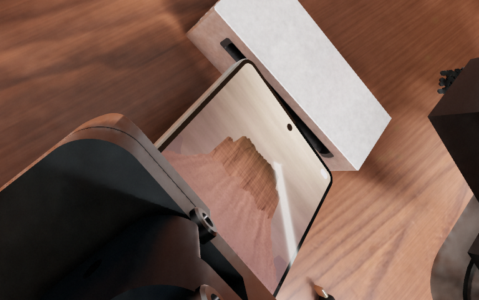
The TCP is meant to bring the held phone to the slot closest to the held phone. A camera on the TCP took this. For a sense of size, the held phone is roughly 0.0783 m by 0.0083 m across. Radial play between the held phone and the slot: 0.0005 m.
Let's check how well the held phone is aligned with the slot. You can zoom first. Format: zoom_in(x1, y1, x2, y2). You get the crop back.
zoom_in(150, 0, 430, 280)
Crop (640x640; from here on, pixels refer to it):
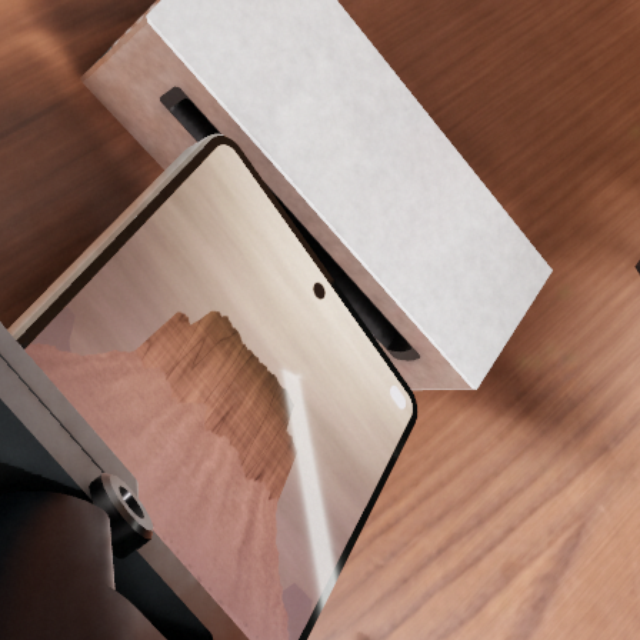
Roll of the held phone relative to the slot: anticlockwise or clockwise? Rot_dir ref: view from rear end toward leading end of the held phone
Clockwise
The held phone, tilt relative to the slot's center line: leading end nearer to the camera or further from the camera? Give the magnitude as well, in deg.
18° further
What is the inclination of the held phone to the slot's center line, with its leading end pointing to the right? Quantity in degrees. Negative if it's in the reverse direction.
-1
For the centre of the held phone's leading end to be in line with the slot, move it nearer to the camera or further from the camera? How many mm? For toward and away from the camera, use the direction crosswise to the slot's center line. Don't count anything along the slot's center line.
9.2 mm further
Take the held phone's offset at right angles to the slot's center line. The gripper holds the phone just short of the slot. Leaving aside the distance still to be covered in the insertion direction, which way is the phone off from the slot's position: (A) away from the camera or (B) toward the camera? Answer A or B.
B
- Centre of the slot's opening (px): (296, 234)
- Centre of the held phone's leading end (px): (317, 278)
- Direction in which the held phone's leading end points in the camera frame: [0.48, -0.63, 0.61]
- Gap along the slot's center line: 10.3 mm
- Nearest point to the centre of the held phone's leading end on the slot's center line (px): (271, 266)
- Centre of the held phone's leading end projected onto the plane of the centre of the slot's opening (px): (343, 244)
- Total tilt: 18°
